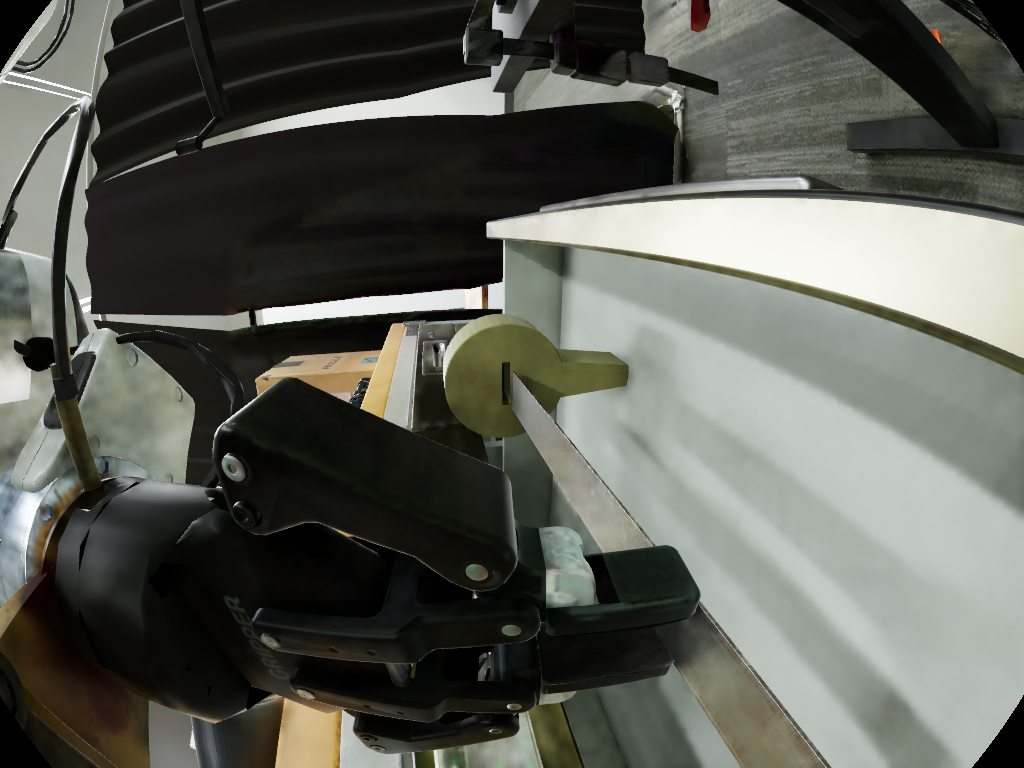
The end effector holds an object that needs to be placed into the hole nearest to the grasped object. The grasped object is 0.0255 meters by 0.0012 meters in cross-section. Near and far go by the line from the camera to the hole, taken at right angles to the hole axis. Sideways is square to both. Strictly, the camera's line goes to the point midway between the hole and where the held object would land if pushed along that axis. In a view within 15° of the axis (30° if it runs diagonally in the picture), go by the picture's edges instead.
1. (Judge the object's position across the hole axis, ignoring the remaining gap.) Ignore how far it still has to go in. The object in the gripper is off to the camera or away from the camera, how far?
Away from the camera, 5 mm.

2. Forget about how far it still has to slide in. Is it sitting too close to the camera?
No

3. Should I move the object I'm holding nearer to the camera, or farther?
I should move it nearer.

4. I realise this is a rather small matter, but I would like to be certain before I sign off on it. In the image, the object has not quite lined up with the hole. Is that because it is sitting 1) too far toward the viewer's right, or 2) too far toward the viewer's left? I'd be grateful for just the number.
1

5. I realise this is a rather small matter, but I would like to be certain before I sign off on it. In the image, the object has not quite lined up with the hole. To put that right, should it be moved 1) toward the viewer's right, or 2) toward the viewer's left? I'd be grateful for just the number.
2

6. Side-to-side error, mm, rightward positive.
2 mm

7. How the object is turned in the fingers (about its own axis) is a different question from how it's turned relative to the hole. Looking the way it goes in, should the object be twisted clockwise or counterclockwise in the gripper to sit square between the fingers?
It should be twisted counterclockwise in the gripper.

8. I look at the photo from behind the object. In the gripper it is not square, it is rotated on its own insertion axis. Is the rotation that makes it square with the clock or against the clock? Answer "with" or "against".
against

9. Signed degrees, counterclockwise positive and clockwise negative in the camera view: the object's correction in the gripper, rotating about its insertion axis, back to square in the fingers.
2.5°

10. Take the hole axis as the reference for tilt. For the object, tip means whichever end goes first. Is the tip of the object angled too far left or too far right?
Too far left

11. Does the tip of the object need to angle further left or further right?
Further right

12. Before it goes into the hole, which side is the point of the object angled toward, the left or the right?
It's angled toward the left.
